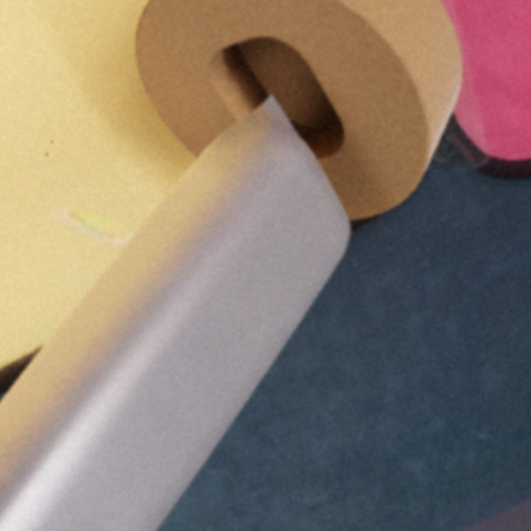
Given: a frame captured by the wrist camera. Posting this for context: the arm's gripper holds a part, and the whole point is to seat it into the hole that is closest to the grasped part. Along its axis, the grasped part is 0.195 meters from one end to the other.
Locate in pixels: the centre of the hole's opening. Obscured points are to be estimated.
(275, 102)

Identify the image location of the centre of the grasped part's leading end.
(309, 154)

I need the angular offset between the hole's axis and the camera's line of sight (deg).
41 degrees

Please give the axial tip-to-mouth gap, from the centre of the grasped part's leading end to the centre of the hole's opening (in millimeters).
16.9 mm

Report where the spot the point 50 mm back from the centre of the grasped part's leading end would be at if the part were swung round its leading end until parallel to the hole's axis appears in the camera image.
(222, 288)

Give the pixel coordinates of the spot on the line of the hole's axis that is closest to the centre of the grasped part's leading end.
(251, 135)

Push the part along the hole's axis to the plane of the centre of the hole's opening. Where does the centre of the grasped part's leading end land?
(332, 120)

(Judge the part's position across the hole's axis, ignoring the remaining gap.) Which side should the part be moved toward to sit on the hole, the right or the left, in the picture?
left

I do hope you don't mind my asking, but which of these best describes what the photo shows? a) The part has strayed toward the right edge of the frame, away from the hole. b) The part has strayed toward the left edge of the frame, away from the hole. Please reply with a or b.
a

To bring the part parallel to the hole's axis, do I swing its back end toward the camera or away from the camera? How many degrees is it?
Toward, 3 degrees

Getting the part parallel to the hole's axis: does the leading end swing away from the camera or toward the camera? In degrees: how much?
Away, 3 degrees

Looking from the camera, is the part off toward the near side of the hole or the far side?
Near side

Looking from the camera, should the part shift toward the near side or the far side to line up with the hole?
Far side

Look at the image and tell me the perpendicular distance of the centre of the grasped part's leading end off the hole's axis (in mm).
15.3 mm
